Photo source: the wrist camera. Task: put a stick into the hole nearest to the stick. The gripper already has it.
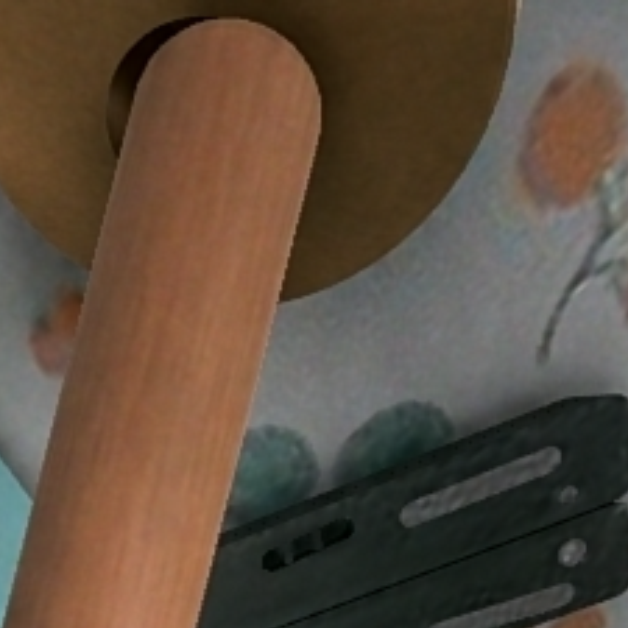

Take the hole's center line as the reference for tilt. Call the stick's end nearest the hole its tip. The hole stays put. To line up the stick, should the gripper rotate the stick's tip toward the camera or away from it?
Rotate the tip 5° away from the camera.
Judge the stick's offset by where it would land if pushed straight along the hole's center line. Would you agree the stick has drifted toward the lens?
Yes
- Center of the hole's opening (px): (200, 131)
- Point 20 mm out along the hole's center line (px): (171, 255)
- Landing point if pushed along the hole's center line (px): (232, 92)
